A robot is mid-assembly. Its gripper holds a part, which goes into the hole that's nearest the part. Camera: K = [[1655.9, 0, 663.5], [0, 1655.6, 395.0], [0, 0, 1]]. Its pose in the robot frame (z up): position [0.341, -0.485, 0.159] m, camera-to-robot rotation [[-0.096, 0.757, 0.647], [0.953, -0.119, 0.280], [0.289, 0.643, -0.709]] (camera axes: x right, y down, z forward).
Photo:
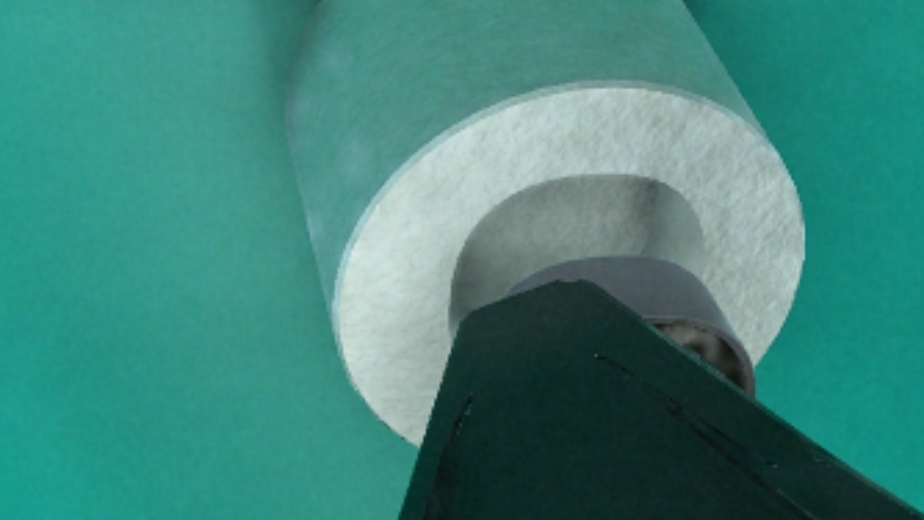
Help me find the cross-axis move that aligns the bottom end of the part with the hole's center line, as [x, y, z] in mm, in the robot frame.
[1.0, 2.0, 0.0]

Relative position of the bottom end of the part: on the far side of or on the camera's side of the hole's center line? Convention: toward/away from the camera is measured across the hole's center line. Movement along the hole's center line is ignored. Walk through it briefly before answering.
Leading end at (590, 366), hole at (578, 297)
Gap along the axis ≈ 11.6 mm
Pushed straight in, it lands at (559, 290)
Its miss has a component of 13.3 px towards the camera
Scale that way ≈ 7.9 px/mm
Offset = 13.3 / 7.9 = 1.7 mm
Answer: camera's side

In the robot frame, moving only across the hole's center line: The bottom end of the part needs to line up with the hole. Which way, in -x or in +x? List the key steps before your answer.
Move right ≈ 1.5 mm, along [-0.36, 0.93, 0.00]
Move away from the camera ≈ 1.7 mm, along [0.93, 0.36, 0.00]
x: 1.5 × -0.36 + 1.7 × 0.93 = 1.0 mm
Answer: +x

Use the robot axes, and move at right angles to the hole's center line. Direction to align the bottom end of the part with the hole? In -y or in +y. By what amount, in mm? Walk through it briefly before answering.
Move right ≈ 1.5 mm, along [-0.36, 0.93, 0.00]
Move away from the camera ≈ 1.7 mm, along [0.93, 0.36, 0.00]
y: 1.5 × 0.93 + 1.7 × 0.36 = 2.0 mm
Answer: +y, 2.0 mm

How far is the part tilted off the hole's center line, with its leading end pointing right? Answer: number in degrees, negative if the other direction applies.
+1

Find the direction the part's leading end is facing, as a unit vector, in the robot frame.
[0.00, 0.01, -1.00]
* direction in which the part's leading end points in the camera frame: [-0.28, -0.65, 0.71]
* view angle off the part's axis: 43 degrees
